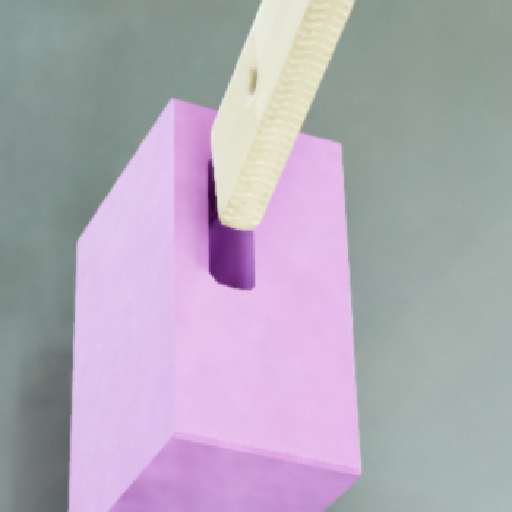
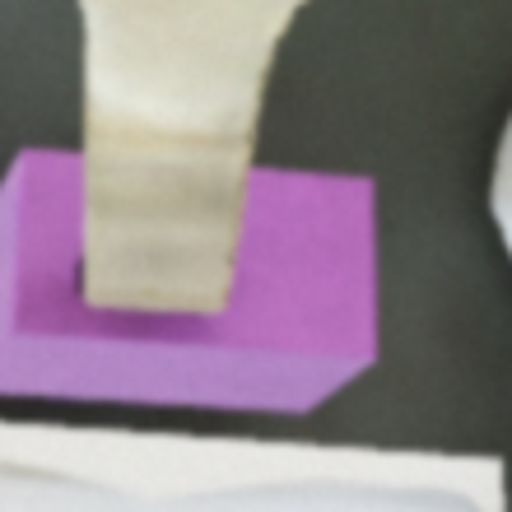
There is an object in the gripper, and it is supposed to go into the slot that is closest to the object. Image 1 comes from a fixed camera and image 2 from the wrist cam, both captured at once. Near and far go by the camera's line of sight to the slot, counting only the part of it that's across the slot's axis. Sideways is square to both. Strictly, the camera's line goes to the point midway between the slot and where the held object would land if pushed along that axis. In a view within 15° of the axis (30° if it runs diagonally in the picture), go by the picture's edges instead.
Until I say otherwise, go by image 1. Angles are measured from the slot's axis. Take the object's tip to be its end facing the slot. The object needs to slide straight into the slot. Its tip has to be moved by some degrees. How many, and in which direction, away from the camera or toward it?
7 degrees, away from the camera.
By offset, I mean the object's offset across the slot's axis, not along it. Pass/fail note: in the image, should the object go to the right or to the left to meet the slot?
To the right
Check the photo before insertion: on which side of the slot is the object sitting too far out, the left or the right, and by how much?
The left, 3.6 mm
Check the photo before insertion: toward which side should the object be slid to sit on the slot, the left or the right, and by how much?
The right, 3.6 mm
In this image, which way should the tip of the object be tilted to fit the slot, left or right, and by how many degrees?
Left, 10 degrees
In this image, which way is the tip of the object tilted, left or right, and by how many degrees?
Right, 10 degrees
